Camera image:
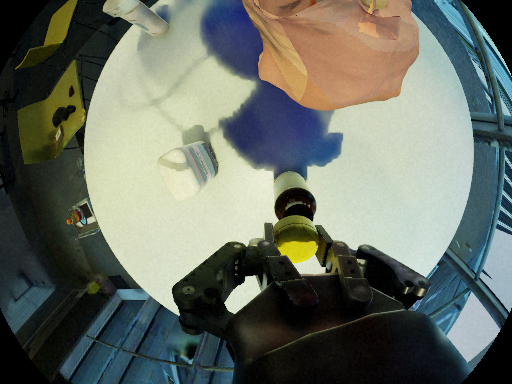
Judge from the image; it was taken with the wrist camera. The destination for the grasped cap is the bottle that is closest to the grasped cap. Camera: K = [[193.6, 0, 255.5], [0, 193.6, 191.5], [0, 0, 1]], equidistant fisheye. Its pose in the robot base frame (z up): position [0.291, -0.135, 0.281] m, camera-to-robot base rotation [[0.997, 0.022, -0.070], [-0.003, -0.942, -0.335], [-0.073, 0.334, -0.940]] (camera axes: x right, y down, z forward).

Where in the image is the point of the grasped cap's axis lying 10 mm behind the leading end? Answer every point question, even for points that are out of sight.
[294, 241]

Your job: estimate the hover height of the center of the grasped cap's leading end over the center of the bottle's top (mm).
33.7

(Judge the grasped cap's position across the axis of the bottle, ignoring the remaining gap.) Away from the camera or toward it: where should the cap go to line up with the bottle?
Away from it

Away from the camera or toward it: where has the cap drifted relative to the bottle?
Toward it

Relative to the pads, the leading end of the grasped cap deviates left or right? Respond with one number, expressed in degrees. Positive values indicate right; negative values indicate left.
1

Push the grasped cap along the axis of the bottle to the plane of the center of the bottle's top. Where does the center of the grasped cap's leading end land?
[290, 216]

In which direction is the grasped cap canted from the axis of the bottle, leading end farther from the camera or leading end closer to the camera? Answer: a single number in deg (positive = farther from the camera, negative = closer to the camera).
-7

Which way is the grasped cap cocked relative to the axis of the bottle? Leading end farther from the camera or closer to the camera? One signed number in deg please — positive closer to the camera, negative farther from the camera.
7

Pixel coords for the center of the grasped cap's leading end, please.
[293, 234]

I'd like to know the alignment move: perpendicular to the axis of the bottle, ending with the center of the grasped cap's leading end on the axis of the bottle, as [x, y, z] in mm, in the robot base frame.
[8.7, -1.6, 0.0]

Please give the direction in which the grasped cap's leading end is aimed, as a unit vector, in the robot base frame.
[-0.02, 0.12, -0.99]

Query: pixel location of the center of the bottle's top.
[298, 218]
